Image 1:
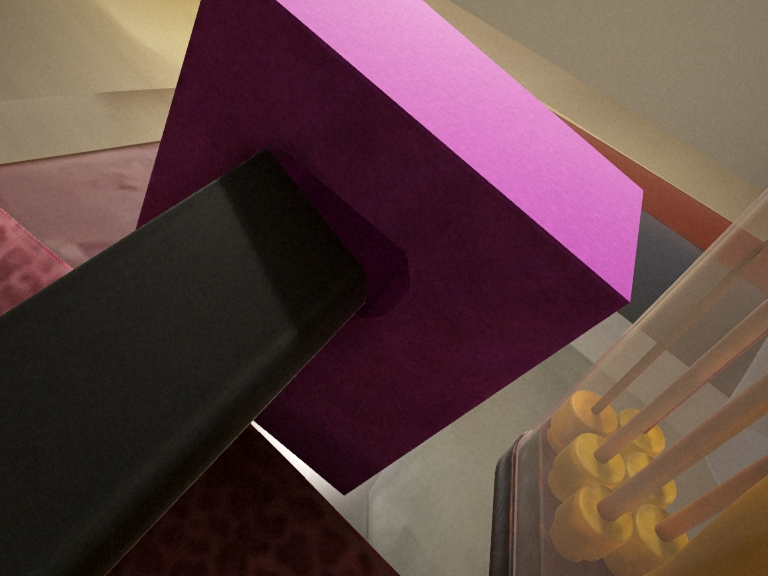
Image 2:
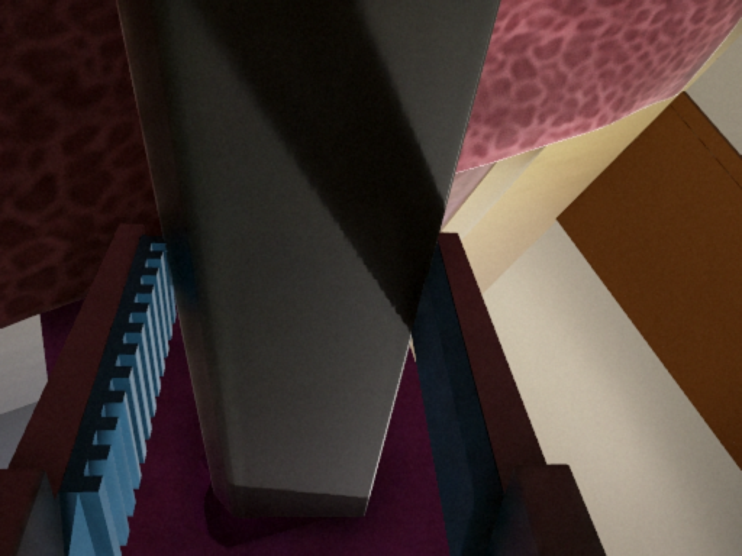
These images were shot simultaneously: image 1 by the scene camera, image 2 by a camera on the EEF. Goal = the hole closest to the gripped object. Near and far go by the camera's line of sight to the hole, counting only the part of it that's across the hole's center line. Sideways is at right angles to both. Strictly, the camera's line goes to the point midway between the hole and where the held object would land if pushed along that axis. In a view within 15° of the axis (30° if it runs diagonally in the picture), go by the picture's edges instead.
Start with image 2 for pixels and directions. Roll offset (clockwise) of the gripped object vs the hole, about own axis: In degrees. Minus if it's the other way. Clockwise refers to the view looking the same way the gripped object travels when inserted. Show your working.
Across its leading end, its midline runs from (213, 475) to (363, 474)
Matched to the hole, that would run from (214, 494) to (359, 456)
So it's rolled about 15° clockwise
Final answer: +15

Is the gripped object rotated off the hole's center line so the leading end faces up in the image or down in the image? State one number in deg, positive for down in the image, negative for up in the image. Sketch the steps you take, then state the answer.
Leading end at (289, 475)
50 mm back along its center line: (291, 384)
If it were straight, that would be at (290, 436)
The difference has a component of 53.6 px up in the image
At about 4.69 px/mm, that's 53.6 / 4.69 = 11.4 mm
Its back end leans asin(11.4 / 50) = 13° that way, so its leading end points down in the image
Final answer: +13

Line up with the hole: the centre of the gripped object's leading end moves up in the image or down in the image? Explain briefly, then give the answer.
Leading end at (289, 475), hole at (269, 486)
Gap along the axis ≈ 3.9 mm
Pushed straight in, it lands at (289, 477)
Its miss has a component of 9.3 px up in the image
Scale that way ≈ 3.76 px/mm
Offset = 9.3 / 3.76 = 2.5 mm
Final answer: down
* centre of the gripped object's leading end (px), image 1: (304, 240)
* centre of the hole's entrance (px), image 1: (332, 246)
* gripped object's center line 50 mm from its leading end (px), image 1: (120, 393)
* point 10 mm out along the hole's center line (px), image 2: (268, 481)
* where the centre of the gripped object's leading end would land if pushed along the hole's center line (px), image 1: (312, 232)

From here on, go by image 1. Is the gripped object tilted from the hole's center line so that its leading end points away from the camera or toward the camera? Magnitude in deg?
toward, 13°

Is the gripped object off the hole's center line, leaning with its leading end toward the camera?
yes
